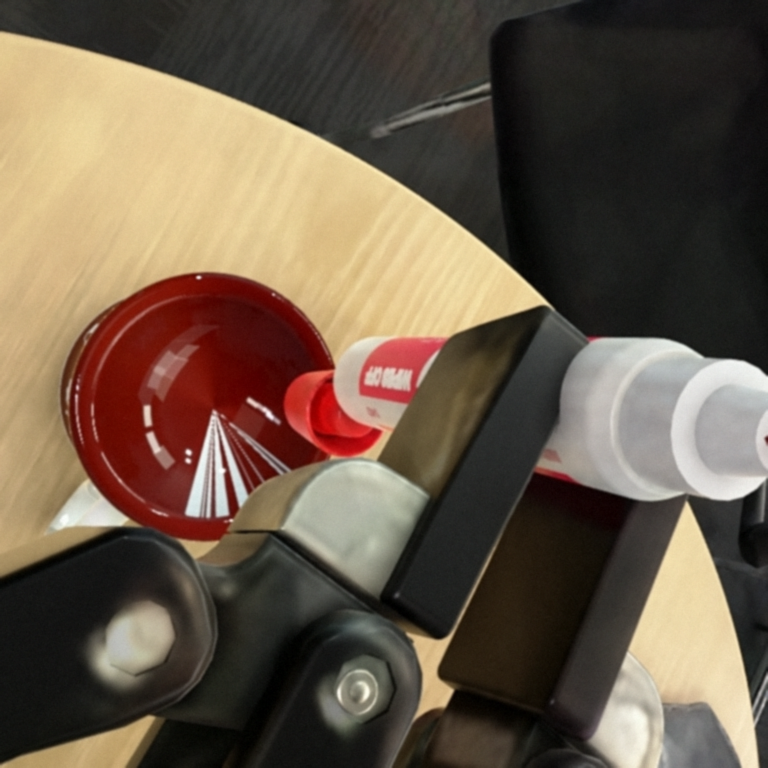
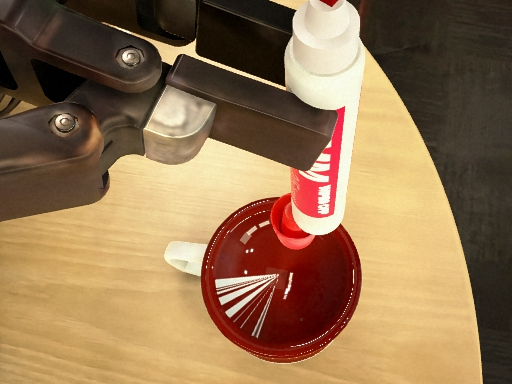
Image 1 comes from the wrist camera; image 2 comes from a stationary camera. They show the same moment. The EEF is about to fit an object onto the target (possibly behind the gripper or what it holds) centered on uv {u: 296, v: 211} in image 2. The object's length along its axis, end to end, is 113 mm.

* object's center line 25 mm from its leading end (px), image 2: [319, 182]
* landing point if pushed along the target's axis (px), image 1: [372, 381]
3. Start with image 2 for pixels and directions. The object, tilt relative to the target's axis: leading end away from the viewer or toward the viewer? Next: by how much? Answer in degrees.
4° toward
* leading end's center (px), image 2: [317, 211]
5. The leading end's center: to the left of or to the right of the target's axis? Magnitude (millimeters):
7.7 mm right
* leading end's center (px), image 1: [374, 381]
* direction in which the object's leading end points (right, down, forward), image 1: [-0.33, -0.05, 0.94]
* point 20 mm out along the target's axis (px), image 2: [296, 193]
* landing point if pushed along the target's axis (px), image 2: [317, 212]
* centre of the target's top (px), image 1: [358, 415]
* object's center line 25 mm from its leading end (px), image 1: [420, 387]
